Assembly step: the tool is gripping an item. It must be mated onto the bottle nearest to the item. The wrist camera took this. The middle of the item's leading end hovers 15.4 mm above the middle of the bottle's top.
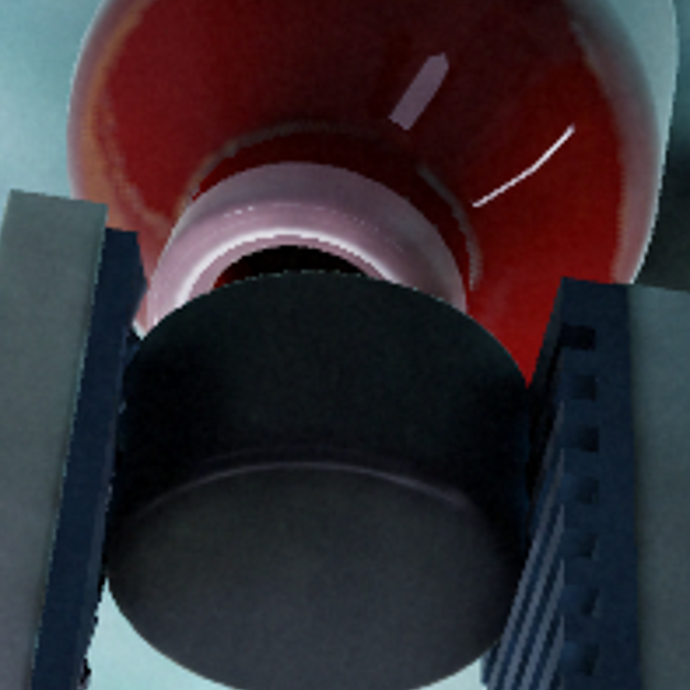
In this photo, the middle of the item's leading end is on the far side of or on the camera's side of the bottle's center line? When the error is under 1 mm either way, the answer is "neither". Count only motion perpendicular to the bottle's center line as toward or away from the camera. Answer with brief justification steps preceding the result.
Leading end at [325, 412], bottle at [300, 343]
Gap along the axis ≈ 15.4 mm
Pushed straight on, it lands at [364, 288]
Its miss has a component of 72.5 px towards the camera
Scale that way ≈ 12.47 px/mm
Offset = 72.5 / 12.47 = 5.8 mm
Answer: Camera's side
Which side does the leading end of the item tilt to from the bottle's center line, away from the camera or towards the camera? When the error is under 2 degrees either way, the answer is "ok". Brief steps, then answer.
Leading end at [325, 412]
10 mm back along its center line: [316, 537]
If it were straight, that would be at [297, 503]
The difference has a component of 31.3 px away from the camera
At about 13.41 px/mm, that's 31.3 / 13.41 = 2.3 mm
Its back end leans asin(2.3 / 10) = 13° that way, so its leading end points towards the camera
Answer: Towards
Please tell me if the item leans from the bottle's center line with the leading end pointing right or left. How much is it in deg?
10 degrees left
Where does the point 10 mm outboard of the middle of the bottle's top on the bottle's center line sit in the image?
[273, 423]
